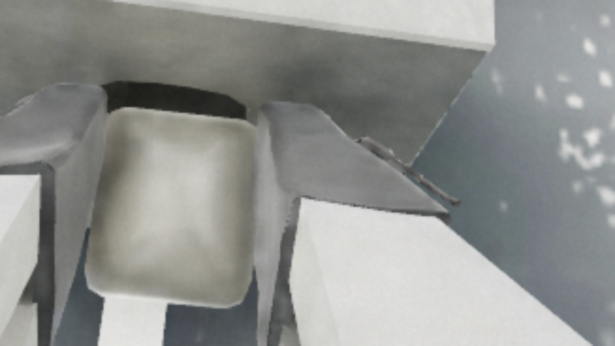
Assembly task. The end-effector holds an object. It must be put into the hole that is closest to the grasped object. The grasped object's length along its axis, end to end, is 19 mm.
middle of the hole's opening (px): [168, 106]
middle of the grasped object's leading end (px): [183, 119]
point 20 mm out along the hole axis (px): [145, 289]
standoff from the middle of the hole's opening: 1.4 mm
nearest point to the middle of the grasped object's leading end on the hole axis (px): [166, 118]
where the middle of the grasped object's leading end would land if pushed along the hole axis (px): [185, 107]
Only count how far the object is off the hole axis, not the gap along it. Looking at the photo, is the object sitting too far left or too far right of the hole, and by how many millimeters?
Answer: Too far right, 1.9 mm
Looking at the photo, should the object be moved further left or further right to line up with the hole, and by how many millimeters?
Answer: Further left, 1.9 mm
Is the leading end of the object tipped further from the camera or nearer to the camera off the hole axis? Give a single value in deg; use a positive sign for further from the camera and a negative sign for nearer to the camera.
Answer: -3
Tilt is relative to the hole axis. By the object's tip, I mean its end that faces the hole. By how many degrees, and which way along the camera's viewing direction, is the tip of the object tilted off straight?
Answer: 3° toward the camera
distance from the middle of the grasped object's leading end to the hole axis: 1.9 mm
